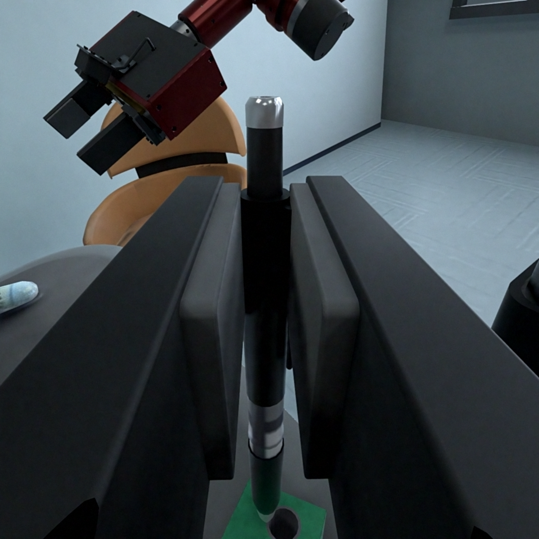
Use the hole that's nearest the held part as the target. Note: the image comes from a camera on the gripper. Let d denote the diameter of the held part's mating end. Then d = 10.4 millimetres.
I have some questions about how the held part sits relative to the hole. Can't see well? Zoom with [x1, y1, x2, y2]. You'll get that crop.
[200, 409, 330, 539]
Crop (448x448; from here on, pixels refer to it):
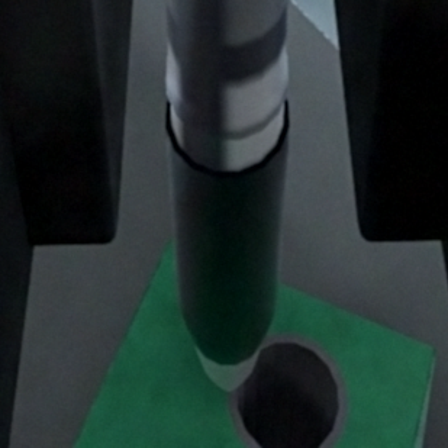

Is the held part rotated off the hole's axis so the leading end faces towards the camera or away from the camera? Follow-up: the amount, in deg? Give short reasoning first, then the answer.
If it were straight, the held part would be seen about 29° from end-on
It's seen about 21° from end-on
Its back end leans 29 - 21 = 8° towards the camera, so its leading end points away from the camera
Answer: away, 8°

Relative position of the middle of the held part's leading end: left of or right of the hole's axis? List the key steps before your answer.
Leading end at (228, 378), hole at (287, 397)
Gap along the axis ≈ 4.2 mm
Pushed straight in, it lands at (228, 401)
Its miss has a component of 59.5 px left
Scale that way ≈ 8.81 px/mm
Offset = 59.5 / 8.81 = 6.8 mm
Answer: left

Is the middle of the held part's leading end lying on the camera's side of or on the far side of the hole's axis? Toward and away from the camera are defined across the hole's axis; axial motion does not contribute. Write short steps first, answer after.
Leading end at (228, 378), hole at (287, 397)
Gap along the axis ≈ 4.2 mm
Pushed straight in, it lands at (228, 401)
Its miss has a component of 8.7 px towards the camera
Scale that way ≈ 9.86 px/mm
Offset = 8.7 / 9.86 = 0.9 mm
Answer: camera's side
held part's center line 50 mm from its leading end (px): (227, 127)
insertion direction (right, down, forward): [-0.02, 0.91, 0.40]
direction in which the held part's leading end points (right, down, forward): [0.00, 0.85, 0.53]
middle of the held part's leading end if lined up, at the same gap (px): (289, 374)
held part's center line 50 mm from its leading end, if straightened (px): (236, 57)
